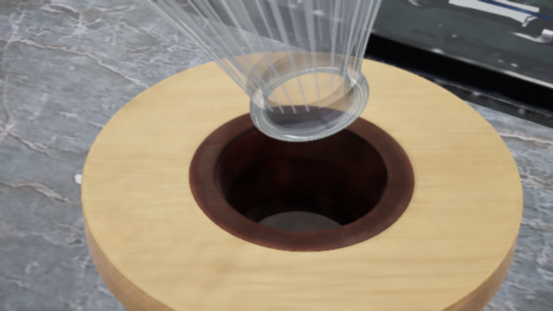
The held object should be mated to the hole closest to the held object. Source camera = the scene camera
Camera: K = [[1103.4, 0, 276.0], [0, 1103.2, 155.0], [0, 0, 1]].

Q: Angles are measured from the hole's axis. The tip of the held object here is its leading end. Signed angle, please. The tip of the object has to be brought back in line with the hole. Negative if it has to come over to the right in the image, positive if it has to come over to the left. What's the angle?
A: 13°

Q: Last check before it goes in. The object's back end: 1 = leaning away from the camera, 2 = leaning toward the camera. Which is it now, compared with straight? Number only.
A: 2

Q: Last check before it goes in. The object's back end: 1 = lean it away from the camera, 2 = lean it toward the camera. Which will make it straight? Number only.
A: 1

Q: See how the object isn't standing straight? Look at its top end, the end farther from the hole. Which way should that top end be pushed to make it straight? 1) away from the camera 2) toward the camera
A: 1

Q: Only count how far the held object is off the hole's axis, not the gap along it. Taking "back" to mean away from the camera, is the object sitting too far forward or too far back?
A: too far back

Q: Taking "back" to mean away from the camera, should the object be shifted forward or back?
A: forward

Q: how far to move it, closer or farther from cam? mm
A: closer, 15 mm

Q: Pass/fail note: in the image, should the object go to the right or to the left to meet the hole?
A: To the left

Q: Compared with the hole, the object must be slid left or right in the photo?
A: Left
